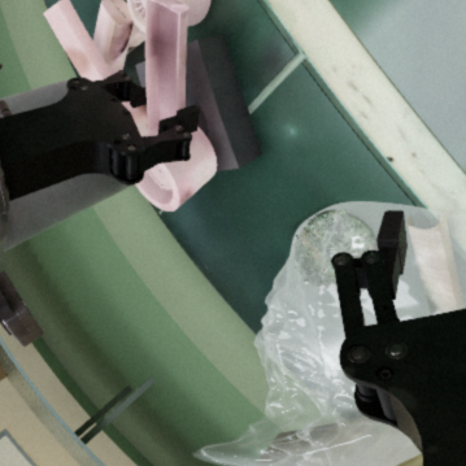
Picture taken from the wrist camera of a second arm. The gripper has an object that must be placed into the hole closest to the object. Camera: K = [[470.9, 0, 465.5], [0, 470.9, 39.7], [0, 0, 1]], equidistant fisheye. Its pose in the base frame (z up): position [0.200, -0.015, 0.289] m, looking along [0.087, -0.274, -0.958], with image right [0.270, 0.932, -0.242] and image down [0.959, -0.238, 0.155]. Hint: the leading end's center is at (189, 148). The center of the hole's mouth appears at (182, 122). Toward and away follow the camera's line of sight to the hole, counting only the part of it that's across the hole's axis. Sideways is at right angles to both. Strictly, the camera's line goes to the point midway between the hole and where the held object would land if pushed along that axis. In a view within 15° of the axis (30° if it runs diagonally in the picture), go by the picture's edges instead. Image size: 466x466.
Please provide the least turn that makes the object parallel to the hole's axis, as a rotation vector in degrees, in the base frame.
[-1, -9, 0]
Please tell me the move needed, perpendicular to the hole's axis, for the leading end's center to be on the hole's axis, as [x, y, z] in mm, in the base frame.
[-20.6, -8.5, 0.0]
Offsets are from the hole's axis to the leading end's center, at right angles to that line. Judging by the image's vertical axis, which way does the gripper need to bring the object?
Up
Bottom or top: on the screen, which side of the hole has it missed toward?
bottom
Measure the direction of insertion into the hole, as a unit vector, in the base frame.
[0.00, 0.00, -1.00]
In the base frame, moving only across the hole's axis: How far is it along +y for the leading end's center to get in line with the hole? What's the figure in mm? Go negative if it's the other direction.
-8.5
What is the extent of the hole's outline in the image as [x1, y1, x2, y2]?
[158, 85, 208, 158]
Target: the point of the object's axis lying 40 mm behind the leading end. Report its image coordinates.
(157, 172)
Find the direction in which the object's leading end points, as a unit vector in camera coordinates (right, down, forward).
[0.21, -0.31, 0.93]
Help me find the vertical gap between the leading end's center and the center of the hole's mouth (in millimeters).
8.3 mm
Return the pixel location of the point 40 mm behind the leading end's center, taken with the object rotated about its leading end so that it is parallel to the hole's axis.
(154, 165)
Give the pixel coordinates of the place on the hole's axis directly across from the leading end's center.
(175, 125)
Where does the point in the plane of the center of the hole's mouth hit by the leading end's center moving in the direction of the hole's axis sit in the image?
(196, 144)
